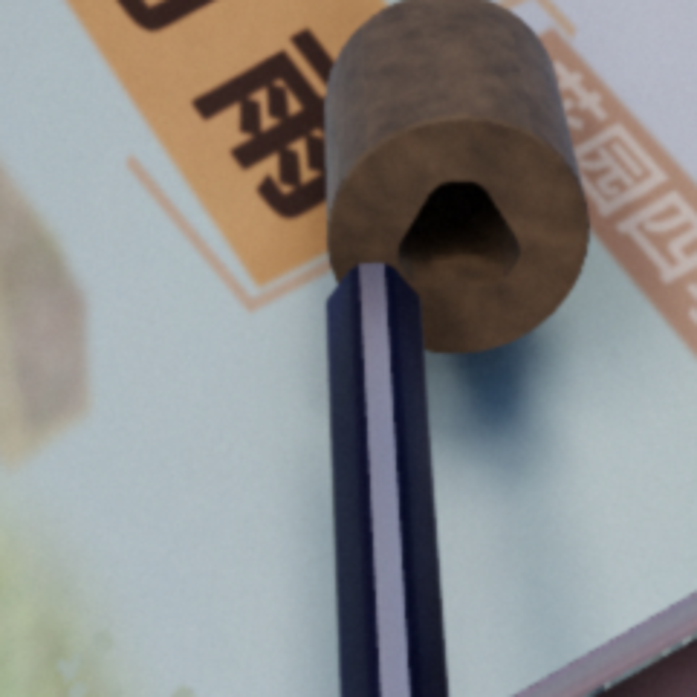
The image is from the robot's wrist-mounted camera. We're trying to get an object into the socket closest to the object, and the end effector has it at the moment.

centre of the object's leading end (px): (372, 296)
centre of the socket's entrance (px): (458, 240)
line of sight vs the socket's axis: 27 degrees
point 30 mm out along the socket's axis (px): (484, 446)
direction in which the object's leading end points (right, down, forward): [-0.04, -0.82, 0.57]
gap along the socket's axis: 8.3 mm
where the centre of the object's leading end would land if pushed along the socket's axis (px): (370, 246)

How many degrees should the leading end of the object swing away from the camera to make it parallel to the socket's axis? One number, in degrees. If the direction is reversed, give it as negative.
19

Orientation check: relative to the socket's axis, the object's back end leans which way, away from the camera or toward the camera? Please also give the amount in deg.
away, 19 degrees
